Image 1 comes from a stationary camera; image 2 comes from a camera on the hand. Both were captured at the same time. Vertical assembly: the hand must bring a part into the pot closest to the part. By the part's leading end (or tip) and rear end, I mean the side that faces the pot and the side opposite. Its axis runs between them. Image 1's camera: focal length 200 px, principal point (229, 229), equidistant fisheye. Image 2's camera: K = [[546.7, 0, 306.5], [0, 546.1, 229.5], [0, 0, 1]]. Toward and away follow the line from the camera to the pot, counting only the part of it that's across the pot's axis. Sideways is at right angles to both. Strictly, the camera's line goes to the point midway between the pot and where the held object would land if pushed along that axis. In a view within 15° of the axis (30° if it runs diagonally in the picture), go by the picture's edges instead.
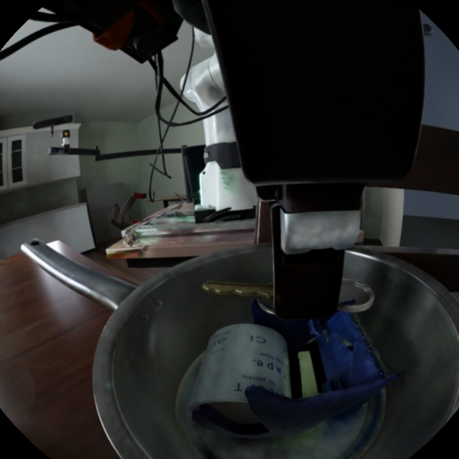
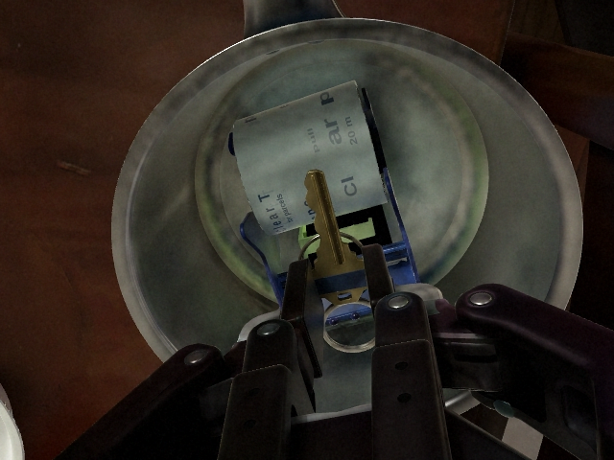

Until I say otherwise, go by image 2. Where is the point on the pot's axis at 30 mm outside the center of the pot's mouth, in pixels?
(343, 316)

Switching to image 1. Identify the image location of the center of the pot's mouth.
(294, 300)

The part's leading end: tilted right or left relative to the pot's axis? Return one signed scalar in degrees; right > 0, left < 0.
-3

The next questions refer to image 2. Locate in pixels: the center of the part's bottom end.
(343, 292)

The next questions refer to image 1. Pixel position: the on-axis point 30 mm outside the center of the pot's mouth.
(296, 227)

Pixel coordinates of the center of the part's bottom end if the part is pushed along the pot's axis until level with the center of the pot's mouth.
(317, 301)

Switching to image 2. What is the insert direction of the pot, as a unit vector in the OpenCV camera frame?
[0.04, -0.41, 0.91]

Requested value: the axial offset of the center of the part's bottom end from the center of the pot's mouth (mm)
1.2

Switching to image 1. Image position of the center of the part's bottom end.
(318, 299)

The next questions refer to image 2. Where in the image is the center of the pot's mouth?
(342, 266)

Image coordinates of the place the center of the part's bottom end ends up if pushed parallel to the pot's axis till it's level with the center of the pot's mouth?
(343, 290)

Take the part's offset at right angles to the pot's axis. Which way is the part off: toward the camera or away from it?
Away from the camera, 9.3 mm.

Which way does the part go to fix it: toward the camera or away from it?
Toward the camera, 9.3 mm.
